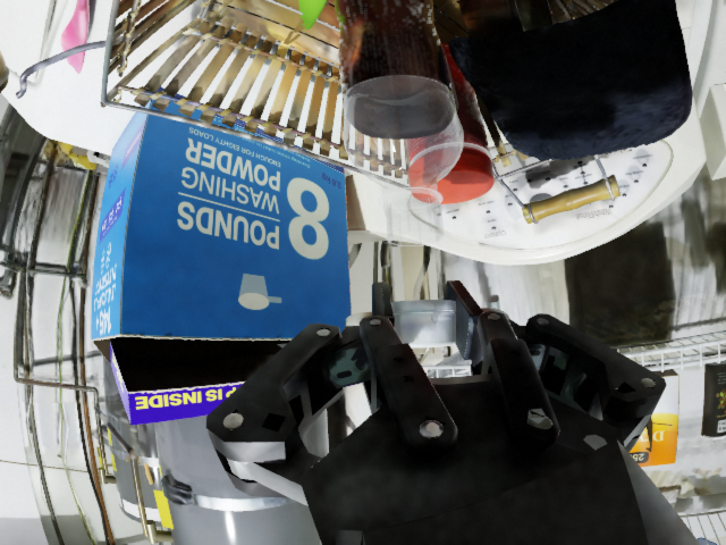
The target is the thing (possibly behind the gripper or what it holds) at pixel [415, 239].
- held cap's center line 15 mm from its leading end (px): (422, 336)

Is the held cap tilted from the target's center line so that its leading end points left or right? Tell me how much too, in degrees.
right, 1.6 degrees

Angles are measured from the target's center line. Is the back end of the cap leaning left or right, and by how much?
Left, 1.6°
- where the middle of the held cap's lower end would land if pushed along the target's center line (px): (417, 240)
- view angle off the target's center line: 74.3 degrees
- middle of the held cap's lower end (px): (421, 302)
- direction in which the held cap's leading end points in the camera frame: [-0.01, -0.99, 0.17]
